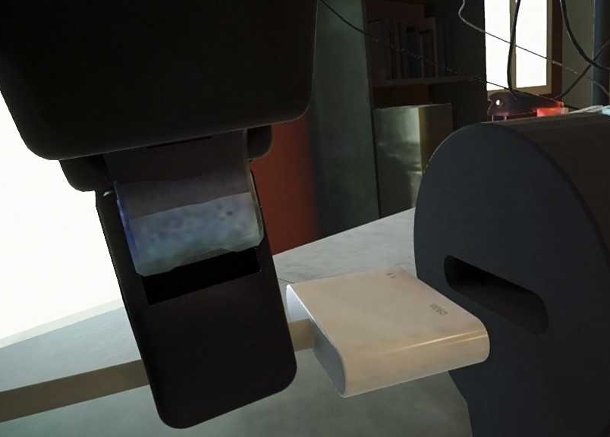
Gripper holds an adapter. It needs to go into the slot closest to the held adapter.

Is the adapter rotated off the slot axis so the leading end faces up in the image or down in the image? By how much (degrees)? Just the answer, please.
2 degrees down
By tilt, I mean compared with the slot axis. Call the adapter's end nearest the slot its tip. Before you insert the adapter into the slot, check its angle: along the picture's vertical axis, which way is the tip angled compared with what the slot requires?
Down
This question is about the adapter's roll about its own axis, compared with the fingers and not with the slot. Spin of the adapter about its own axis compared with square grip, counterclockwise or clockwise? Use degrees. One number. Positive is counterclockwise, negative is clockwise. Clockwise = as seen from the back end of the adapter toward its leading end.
-4
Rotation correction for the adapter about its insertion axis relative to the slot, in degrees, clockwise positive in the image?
-3
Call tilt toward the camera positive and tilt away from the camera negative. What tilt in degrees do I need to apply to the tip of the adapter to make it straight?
+2°
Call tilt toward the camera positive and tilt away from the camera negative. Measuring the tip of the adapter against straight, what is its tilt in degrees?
-2°
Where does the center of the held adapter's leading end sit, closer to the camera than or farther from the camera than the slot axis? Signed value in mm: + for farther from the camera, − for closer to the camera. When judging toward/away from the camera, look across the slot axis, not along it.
-4
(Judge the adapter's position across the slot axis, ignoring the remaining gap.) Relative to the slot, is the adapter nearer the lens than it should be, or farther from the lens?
Nearer
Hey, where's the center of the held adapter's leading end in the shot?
(434, 307)
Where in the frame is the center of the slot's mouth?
(487, 290)
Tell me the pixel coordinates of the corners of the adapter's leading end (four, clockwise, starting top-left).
(394, 262), (490, 325), (488, 368), (395, 294)
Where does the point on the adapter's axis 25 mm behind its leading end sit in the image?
(315, 331)
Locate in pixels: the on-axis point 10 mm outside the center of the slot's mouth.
(449, 300)
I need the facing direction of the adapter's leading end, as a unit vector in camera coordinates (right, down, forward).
[0.92, -0.11, 0.38]
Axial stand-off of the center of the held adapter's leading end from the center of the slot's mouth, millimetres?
16 mm
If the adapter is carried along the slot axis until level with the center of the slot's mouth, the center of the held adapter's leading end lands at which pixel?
(499, 290)
